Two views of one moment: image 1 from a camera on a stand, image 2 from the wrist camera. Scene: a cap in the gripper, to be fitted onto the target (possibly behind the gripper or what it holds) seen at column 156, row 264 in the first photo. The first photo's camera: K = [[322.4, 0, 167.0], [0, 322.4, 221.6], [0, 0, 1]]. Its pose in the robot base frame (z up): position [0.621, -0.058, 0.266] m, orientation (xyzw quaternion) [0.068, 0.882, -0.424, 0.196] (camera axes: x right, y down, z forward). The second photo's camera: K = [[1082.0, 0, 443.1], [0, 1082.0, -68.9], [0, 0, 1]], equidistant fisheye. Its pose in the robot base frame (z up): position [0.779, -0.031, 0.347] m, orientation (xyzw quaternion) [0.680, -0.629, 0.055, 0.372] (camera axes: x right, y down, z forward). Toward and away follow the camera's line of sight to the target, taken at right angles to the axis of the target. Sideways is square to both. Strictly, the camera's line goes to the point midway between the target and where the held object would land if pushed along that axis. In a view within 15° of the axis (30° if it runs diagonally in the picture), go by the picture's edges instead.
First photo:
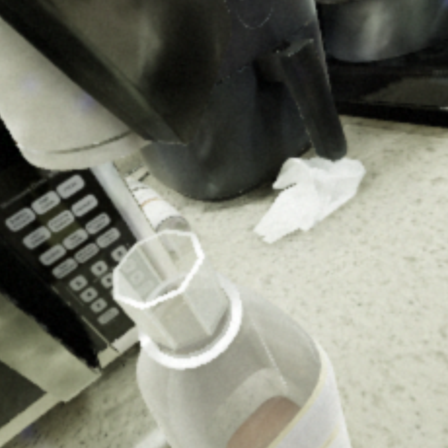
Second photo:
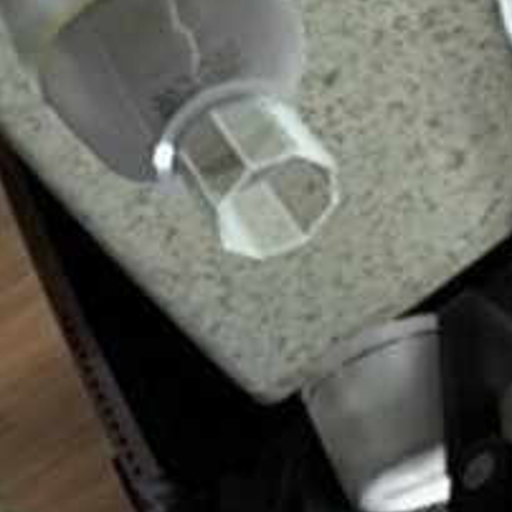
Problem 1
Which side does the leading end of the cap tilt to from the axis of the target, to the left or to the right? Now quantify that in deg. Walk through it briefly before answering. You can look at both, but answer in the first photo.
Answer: Leading end at (102, 121)
10 mm back along its center line: (81, 69)
If it were straight, that would be at (73, 70)
The difference has a component of 7.2 px to the right
At about 5.81 px/mm, that's 7.2 / 5.81 = 1.2 mm
Its tail end leans asin(1.2 / 10) = 7° that way, so its leading end points to the left
Answer: 7 deg left
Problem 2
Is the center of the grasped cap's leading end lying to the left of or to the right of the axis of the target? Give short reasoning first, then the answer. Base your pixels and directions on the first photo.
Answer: Leading end at (102, 121), target at (156, 264)
Gap along the axis ≈ 37.1 mm
Pushed straight on, it lands at (177, 251)
Its miss has a component of 25.2 px to the right
Scale that way ≈ 3.92 px/mm
Offset = 25.2 / 3.92 = 6.4 mm
Answer: right
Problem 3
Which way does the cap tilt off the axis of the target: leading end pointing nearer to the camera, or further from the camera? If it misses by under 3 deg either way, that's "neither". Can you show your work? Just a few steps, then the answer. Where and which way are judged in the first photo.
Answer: If it were straight, the cap would be seen about 76° from end-on
It's seen about 66° from end-on
Its tail end leans 76 - 66 = 10° nearer to the camera, so its leading end points further from the camera
Answer: further
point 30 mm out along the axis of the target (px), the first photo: (93, 169)
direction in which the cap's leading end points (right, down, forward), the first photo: [0.23, 0.68, 0.69]
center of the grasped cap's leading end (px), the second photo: (387, 362)
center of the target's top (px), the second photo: (279, 206)
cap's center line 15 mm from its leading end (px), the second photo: (421, 436)
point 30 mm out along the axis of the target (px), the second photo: (358, 314)
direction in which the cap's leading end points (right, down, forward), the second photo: [-0.40, -0.60, 0.69]
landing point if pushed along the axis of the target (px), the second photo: (287, 227)
